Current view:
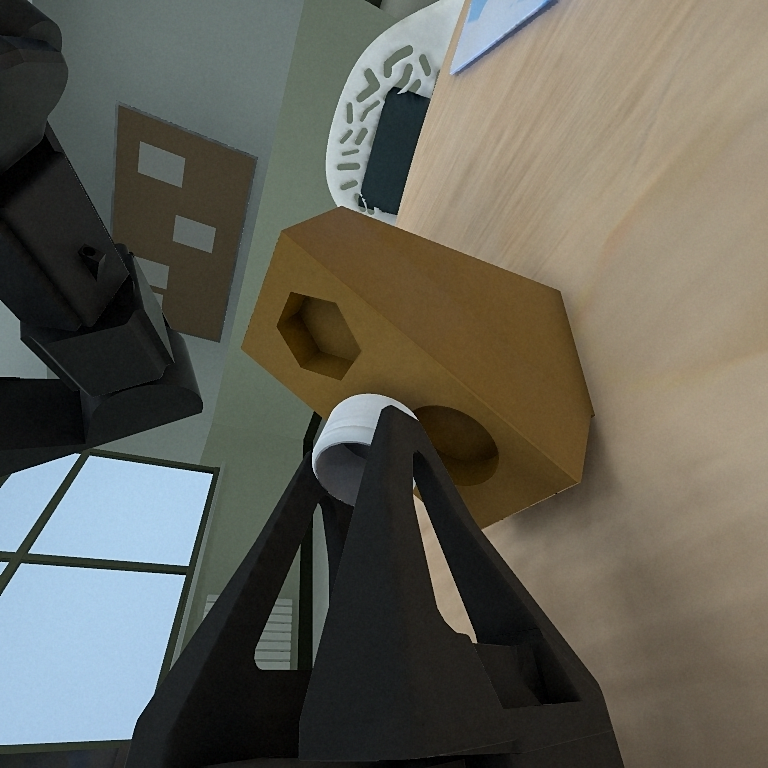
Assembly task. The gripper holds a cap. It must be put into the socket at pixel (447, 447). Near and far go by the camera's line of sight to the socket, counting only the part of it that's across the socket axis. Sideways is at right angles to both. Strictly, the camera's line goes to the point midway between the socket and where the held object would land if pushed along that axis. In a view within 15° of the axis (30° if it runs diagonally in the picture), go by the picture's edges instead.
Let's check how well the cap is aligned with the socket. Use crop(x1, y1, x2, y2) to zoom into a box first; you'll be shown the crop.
crop(210, 200, 590, 580)
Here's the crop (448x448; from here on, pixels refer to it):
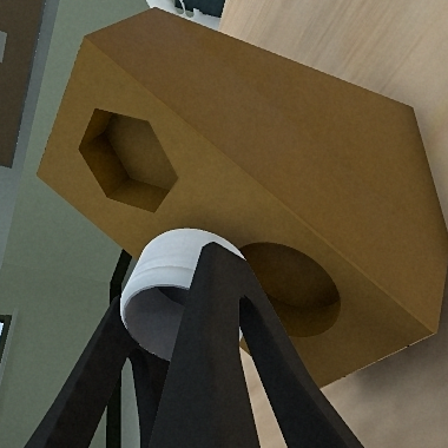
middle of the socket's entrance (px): [279, 291]
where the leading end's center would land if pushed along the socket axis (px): [209, 254]
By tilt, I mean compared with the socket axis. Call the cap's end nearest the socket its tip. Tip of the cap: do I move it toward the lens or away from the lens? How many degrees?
Toward the lens, 6°
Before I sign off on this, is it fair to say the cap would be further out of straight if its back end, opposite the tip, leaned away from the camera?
No
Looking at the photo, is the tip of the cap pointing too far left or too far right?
It's pointing too far left.
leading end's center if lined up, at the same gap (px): [269, 310]
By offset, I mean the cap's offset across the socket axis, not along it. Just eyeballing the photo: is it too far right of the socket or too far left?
It's too far left.
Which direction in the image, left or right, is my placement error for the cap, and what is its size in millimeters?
Left, 23.2 mm
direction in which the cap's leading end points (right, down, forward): [0.21, -0.57, 0.80]
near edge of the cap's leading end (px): [216, 231]
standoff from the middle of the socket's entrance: 8.0 mm
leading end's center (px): [196, 270]
